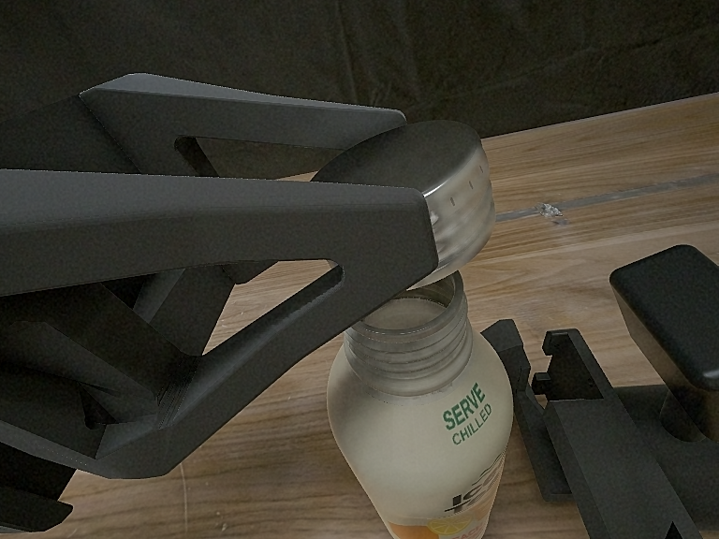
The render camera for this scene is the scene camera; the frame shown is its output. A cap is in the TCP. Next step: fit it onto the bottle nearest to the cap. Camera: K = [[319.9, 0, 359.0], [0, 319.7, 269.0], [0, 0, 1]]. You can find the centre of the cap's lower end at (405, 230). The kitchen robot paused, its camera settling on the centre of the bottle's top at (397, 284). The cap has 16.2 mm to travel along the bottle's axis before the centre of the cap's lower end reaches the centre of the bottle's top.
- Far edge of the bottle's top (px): (393, 246)
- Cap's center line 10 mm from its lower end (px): (392, 193)
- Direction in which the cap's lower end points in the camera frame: [0.37, 0.70, 0.61]
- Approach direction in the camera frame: [0.19, 0.75, 0.64]
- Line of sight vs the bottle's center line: 47°
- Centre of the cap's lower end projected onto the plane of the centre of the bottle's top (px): (411, 280)
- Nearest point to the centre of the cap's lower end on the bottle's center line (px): (389, 234)
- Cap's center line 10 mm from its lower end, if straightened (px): (401, 190)

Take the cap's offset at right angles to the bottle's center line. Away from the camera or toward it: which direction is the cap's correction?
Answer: Toward the camera.

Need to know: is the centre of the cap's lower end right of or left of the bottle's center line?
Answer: Right

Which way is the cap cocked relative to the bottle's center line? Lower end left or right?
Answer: Right

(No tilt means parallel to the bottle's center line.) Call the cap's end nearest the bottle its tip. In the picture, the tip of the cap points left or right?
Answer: right

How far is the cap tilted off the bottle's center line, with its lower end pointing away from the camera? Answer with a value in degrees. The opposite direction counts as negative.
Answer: 1
